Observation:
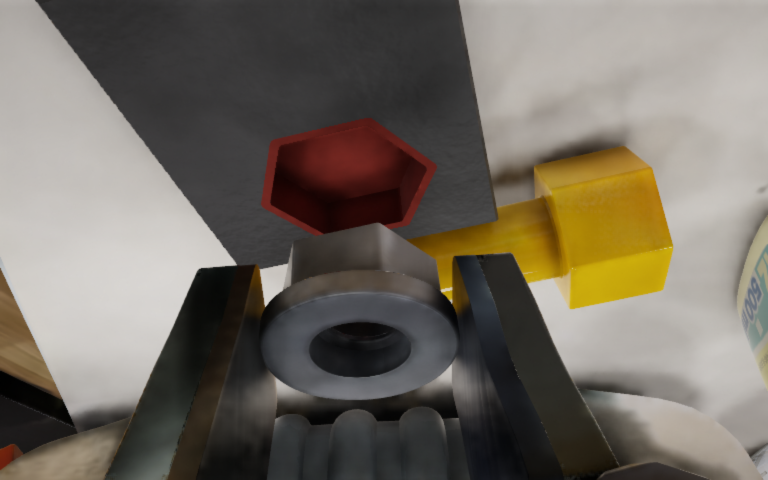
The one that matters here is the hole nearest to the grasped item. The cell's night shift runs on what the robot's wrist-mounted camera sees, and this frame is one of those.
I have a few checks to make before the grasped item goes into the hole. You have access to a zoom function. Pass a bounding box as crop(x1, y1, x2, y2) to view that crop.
crop(200, 20, 580, 400)
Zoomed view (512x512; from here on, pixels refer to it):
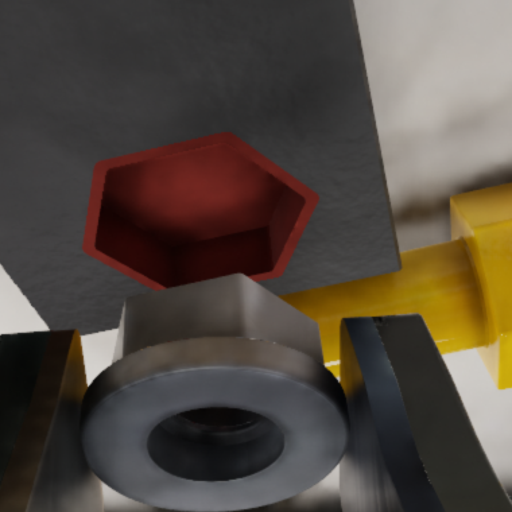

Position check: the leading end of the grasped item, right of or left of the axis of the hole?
right

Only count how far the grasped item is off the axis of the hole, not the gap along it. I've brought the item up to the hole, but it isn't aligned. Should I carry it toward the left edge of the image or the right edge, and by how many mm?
The left edge, 0.9 mm

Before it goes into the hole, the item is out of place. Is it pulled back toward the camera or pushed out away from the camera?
Pulled back

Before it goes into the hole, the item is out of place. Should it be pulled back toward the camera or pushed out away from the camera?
Pushed out

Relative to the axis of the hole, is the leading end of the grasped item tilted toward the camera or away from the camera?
away

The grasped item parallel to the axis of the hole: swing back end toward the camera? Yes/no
no

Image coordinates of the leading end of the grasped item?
(211, 343)

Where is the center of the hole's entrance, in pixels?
(196, 223)

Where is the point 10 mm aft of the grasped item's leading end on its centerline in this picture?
(214, 429)

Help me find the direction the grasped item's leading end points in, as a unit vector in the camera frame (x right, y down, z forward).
[-0.06, -0.75, 0.66]

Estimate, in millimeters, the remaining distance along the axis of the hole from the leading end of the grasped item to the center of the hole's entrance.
17.8 mm

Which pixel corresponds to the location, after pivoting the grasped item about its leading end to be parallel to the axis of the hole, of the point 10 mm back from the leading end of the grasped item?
(216, 434)

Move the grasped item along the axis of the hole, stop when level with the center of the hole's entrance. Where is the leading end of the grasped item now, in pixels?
(203, 206)
